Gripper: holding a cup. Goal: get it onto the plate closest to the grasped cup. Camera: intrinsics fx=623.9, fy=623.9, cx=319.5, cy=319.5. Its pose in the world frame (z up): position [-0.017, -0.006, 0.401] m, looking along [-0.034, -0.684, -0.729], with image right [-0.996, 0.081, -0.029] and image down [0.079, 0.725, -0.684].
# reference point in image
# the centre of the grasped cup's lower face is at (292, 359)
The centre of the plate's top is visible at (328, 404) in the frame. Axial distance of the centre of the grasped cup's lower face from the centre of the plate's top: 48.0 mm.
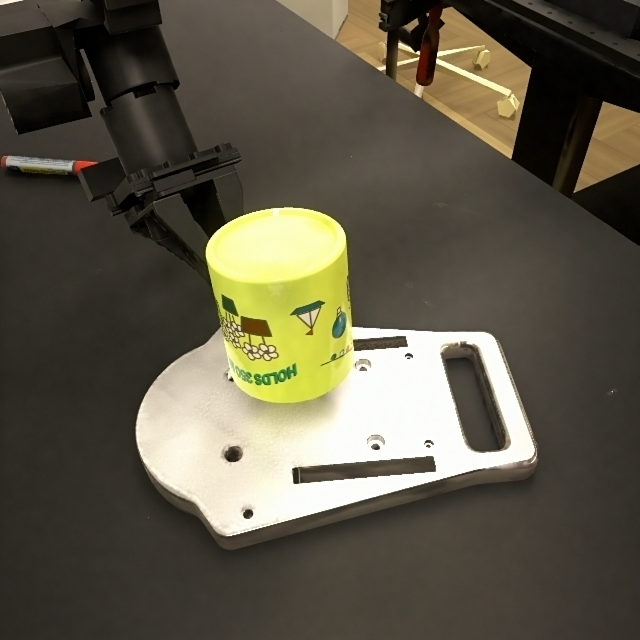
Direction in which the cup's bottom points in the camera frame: [0.08, 0.78, 0.62]
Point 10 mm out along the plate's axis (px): (328, 396)
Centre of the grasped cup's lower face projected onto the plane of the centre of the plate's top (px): (296, 400)
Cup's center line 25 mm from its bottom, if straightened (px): (289, 335)
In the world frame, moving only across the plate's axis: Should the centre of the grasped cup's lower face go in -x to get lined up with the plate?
Yes
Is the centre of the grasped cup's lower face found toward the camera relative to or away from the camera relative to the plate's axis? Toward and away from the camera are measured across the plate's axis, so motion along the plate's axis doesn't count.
Away
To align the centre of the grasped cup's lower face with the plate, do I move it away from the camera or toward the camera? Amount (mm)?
6 mm toward
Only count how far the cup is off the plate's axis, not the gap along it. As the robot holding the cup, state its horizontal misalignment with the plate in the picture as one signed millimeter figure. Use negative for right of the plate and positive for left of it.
+24 mm
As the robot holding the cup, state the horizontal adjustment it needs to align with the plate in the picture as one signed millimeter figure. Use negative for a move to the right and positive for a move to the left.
-24 mm
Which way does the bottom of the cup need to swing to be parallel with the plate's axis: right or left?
Left
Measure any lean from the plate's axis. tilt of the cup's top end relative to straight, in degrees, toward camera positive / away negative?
-9°
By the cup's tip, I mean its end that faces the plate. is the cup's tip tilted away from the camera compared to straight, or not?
no
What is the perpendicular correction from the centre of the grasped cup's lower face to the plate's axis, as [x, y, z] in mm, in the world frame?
[-23.5, 6.4, 0.0]
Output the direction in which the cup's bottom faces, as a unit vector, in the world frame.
[-0.04, 0.15, -0.99]
